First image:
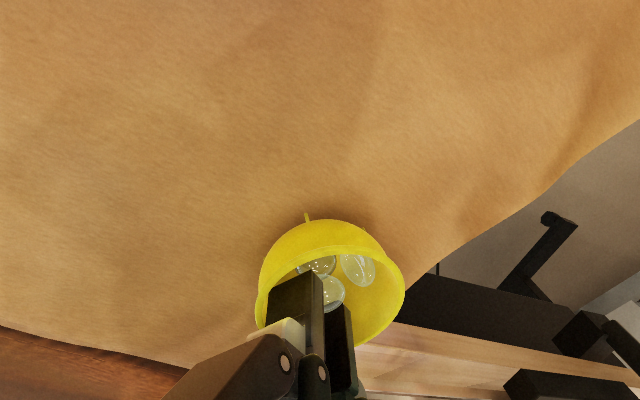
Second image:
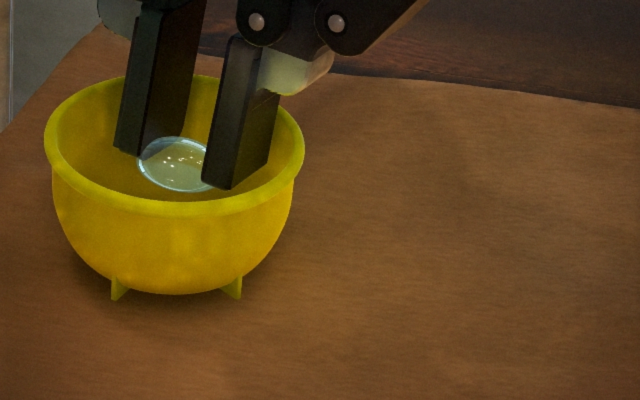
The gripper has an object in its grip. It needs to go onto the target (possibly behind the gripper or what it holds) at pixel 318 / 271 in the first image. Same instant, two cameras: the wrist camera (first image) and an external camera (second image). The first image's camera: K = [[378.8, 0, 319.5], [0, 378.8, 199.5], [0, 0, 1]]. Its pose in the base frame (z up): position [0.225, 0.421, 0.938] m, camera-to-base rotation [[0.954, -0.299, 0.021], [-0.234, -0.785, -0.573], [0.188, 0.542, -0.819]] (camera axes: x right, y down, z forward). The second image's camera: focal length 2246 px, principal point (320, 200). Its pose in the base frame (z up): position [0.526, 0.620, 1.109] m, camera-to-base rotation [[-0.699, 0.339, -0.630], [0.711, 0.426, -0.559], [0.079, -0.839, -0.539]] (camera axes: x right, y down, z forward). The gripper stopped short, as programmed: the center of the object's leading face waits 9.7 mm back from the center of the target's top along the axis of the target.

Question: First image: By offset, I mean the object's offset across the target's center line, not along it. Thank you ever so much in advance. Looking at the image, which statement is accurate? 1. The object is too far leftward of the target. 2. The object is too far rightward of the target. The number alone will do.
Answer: 1

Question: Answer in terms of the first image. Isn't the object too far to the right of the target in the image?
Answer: No

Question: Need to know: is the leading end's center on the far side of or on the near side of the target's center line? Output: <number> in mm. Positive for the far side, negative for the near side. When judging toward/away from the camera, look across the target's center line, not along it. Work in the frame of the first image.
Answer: 0

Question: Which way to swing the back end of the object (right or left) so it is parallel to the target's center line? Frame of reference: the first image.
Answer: Right

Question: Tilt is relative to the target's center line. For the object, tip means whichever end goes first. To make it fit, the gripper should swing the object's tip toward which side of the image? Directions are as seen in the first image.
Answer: Left
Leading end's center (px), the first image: (320, 288)
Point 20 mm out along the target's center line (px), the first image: (327, 307)
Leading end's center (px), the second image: (178, 175)
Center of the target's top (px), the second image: (174, 212)
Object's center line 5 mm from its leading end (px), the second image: (182, 157)
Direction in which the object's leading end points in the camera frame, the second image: [-0.20, 0.87, 0.46]
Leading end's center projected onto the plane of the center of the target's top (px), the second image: (176, 210)
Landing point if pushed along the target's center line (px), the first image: (316, 272)

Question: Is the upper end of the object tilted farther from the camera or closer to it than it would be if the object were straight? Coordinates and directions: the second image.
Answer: farther

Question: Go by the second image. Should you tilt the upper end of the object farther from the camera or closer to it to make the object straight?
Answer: closer
